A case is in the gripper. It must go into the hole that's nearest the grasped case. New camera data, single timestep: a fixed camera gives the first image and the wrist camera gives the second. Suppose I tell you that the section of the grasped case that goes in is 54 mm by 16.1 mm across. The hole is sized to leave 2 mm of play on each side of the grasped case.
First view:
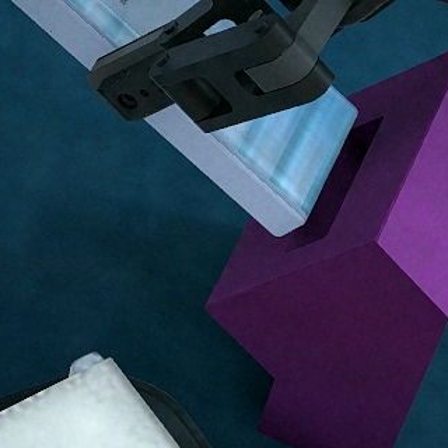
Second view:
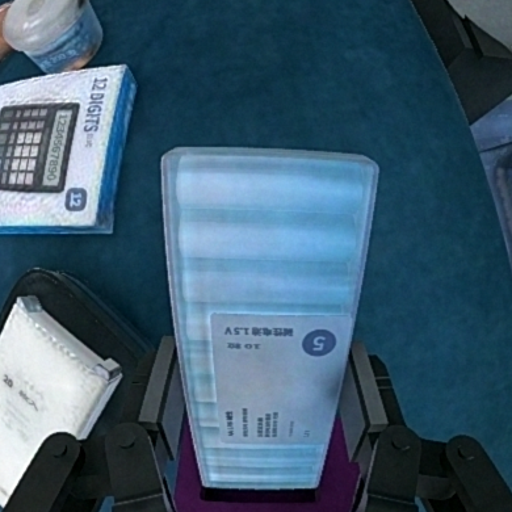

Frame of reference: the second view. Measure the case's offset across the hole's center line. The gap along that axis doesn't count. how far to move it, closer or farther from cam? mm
closer, 2.3 mm
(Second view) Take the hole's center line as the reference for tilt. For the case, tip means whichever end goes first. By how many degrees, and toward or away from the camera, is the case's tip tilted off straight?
4.6 degrees, toward the camera.
